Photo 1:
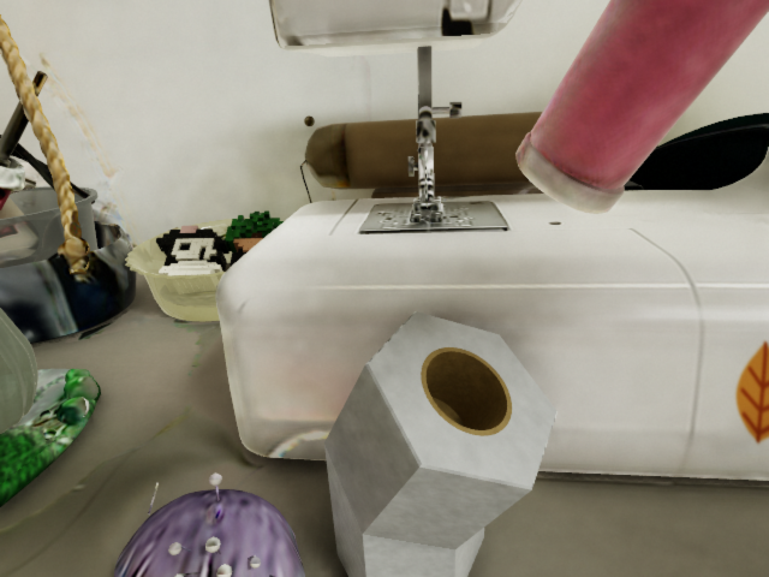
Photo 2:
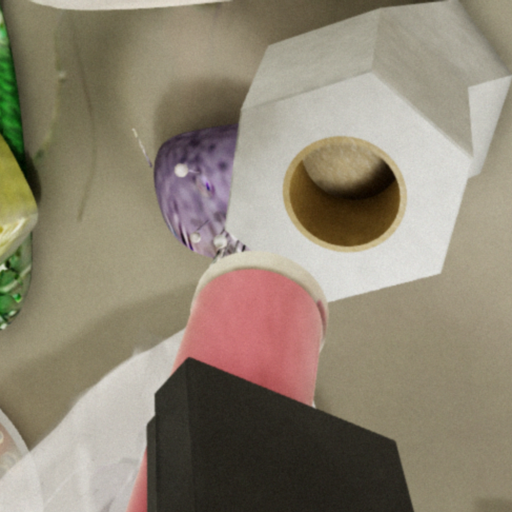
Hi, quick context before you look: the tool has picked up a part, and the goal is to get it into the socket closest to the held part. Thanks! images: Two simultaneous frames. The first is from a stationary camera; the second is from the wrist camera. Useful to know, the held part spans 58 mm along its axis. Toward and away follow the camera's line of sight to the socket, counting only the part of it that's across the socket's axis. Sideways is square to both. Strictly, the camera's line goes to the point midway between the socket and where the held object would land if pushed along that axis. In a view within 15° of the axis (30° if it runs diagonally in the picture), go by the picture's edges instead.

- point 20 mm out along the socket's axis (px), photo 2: (336, 244)
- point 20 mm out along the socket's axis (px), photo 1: (507, 338)
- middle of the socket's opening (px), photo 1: (467, 388)
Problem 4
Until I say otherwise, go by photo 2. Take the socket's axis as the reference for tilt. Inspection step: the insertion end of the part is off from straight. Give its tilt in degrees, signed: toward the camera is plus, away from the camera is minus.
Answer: 2°
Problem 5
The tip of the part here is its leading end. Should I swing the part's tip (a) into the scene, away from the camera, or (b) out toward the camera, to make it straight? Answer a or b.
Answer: a
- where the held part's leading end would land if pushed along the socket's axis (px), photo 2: (301, 160)
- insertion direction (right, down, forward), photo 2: [0.08, -0.56, 0.82]
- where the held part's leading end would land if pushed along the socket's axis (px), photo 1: (443, 352)
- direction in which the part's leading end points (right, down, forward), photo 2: [0.07, -0.59, 0.80]
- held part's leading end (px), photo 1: (562, 180)
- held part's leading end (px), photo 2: (262, 308)
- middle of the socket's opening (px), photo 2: (344, 196)
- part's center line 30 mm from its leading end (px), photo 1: (680, 13)
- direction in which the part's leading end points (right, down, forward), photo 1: [-0.34, 0.67, 0.66]
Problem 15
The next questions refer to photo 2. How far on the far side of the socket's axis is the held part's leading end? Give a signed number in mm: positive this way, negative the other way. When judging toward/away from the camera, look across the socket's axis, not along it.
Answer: -5.6
